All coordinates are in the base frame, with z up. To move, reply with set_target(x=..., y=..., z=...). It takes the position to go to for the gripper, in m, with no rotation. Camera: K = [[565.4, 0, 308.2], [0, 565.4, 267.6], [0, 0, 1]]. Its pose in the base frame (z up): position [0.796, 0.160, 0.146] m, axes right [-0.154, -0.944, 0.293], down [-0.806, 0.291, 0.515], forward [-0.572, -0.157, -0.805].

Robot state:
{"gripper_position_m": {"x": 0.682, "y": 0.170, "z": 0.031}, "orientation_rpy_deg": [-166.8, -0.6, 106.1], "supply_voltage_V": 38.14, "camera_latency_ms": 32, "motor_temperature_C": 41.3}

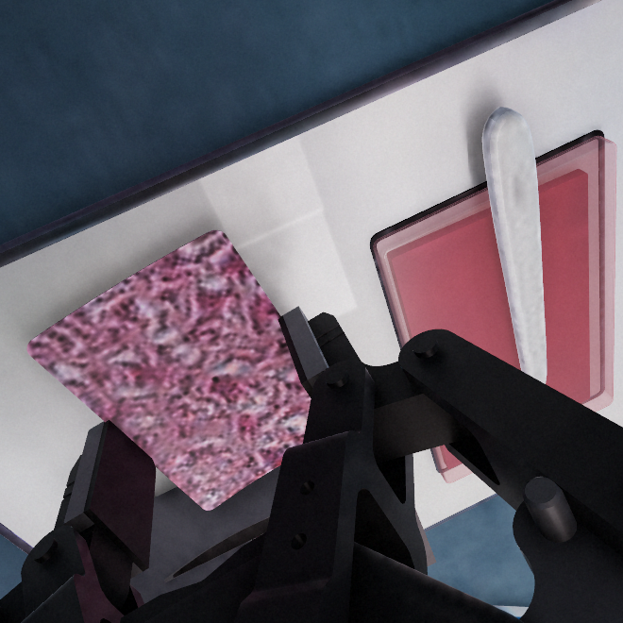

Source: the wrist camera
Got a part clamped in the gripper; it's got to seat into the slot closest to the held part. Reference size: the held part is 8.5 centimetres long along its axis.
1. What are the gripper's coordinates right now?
{"x": 0.682, "y": 0.170, "z": 0.031}
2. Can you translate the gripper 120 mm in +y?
set_target(x=0.682, y=0.290, z=0.031)
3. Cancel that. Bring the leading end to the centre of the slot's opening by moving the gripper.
set_target(x=0.664, y=0.185, z=0.037)
